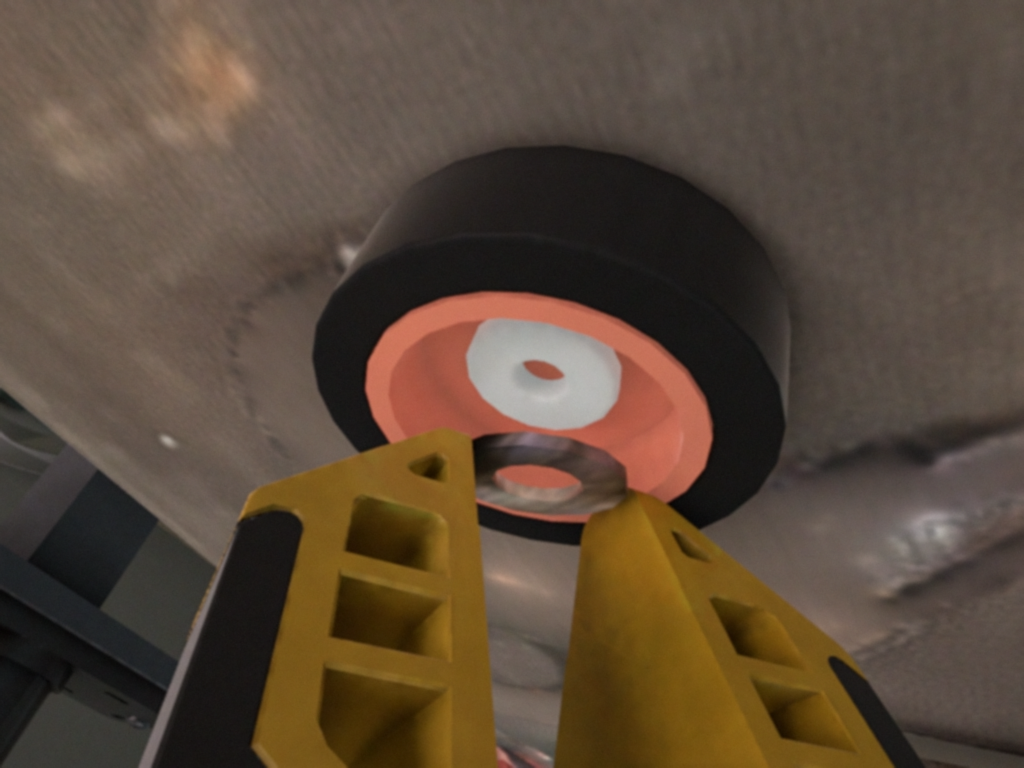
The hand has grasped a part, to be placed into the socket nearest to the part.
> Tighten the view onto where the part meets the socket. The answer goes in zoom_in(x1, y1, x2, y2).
zoom_in(270, 100, 860, 690)
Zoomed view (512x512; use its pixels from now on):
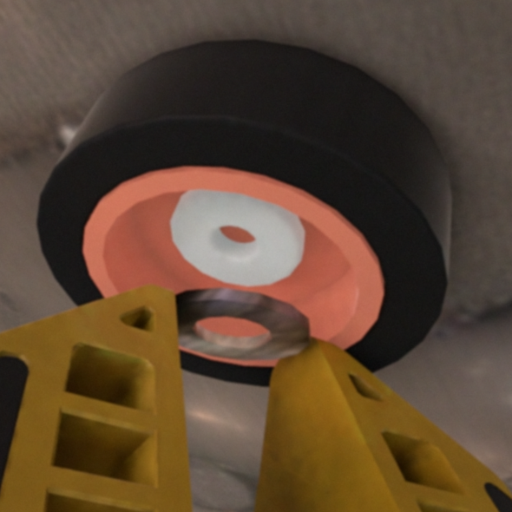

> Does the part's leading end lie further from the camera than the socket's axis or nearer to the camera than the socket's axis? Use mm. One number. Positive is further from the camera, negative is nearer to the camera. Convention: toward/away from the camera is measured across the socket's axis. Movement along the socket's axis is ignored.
4.3

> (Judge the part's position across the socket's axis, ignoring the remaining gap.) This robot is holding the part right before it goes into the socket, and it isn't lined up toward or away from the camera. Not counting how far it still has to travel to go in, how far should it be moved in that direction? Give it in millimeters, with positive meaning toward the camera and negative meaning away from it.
+4.3 mm

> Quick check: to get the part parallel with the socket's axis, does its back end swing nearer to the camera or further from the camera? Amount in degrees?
Nearer, 10 deg

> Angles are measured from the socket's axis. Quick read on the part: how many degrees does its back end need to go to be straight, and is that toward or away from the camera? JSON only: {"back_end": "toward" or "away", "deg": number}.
{"back_end": "toward", "deg": 10}

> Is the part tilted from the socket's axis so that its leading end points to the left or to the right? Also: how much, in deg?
Left, 9 deg

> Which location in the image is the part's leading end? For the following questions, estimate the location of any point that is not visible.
[233, 322]

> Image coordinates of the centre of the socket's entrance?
[223, 283]

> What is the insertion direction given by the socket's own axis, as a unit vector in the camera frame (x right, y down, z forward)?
[0.27, -0.73, 0.63]

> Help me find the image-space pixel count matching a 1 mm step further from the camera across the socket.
3.5

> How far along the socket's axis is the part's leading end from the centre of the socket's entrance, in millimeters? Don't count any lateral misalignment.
4.1 mm

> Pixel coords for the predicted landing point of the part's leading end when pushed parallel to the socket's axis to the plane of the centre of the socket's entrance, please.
[239, 303]
